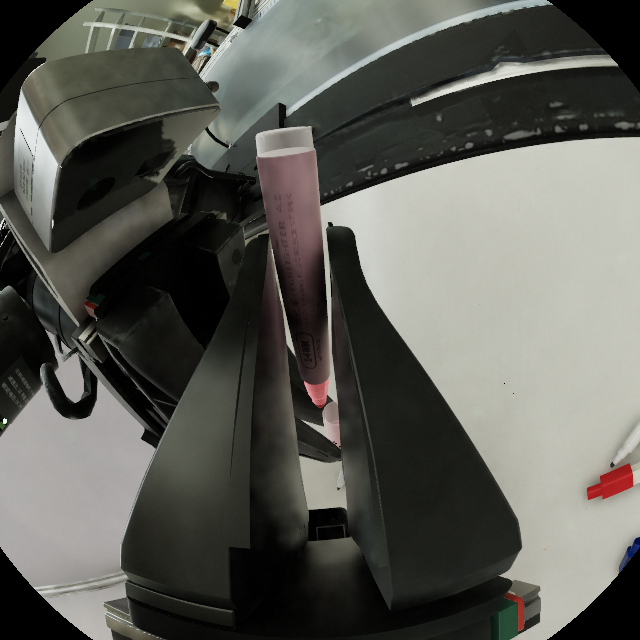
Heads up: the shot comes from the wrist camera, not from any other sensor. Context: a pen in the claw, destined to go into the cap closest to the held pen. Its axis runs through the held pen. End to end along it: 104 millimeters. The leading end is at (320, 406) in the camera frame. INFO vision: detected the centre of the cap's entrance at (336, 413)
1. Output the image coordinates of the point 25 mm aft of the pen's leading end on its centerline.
(315, 374)
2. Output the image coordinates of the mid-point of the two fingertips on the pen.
(304, 278)
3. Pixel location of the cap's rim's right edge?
(349, 411)
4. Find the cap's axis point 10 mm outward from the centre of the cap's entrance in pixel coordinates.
(336, 402)
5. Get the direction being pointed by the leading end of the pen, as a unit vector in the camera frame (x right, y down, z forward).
[0.07, 0.72, 0.69]
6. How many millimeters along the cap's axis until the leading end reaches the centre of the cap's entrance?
0.9 mm
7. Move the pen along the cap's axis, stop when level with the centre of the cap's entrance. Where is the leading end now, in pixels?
(320, 407)
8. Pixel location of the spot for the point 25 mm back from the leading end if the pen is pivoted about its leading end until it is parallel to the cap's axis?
(315, 374)
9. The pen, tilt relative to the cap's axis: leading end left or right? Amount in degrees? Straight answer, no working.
0°
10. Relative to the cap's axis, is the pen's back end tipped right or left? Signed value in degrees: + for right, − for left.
0
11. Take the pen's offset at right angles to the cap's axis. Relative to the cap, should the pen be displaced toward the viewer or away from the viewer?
Toward the viewer
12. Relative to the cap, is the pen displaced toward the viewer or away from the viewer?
Away from the viewer
